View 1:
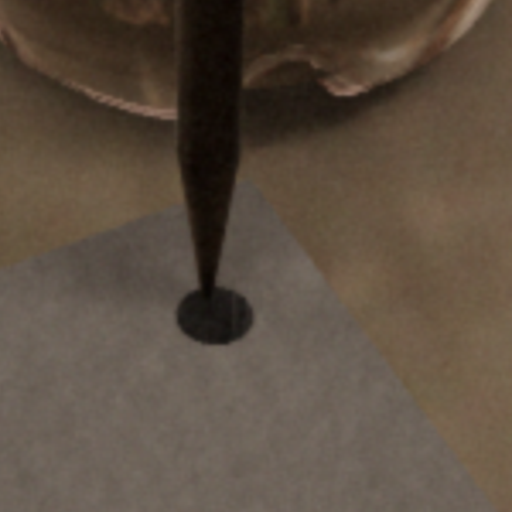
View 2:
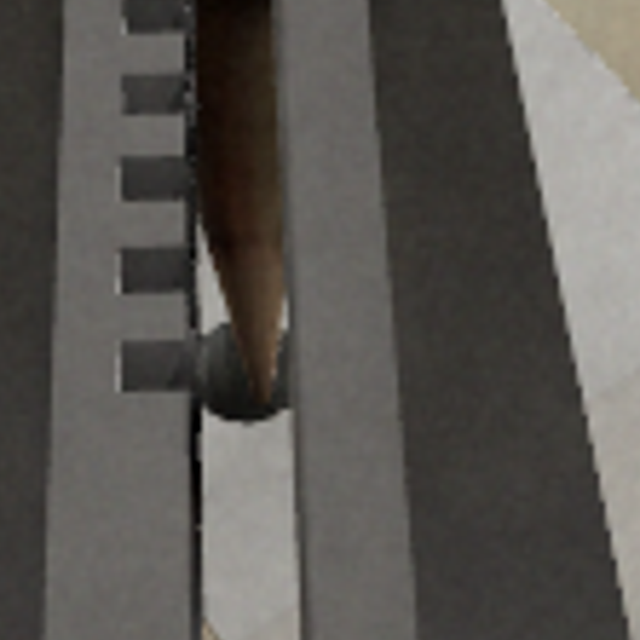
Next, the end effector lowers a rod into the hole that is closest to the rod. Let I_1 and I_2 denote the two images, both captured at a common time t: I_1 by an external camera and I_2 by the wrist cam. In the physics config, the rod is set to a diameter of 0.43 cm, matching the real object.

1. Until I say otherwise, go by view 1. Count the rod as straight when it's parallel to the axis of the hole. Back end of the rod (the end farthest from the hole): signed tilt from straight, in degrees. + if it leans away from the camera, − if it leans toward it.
-5°

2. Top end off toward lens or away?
toward

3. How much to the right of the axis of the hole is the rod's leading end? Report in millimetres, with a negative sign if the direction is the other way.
-0.6

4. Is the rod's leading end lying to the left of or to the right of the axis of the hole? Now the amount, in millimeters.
0.6 mm left

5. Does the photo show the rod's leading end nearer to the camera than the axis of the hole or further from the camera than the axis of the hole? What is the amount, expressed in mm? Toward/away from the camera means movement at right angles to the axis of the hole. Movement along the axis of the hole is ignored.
1.6 mm further

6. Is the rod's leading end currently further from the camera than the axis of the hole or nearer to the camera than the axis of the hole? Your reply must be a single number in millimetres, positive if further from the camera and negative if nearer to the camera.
1.6

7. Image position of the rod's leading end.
(206, 294)

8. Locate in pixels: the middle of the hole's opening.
(214, 315)

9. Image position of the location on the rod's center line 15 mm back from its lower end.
(208, 157)

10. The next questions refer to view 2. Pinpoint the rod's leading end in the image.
(262, 398)

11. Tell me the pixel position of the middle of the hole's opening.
(246, 370)

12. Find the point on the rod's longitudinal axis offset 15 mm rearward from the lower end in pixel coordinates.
(247, 213)

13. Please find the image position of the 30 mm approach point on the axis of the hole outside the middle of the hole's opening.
(204, 26)

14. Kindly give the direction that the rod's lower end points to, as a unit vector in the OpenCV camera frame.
[0.10, 0.65, 0.75]

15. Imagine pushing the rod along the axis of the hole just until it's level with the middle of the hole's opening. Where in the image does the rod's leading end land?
(262, 400)

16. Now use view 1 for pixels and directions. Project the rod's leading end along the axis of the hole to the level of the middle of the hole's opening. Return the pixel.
(206, 297)
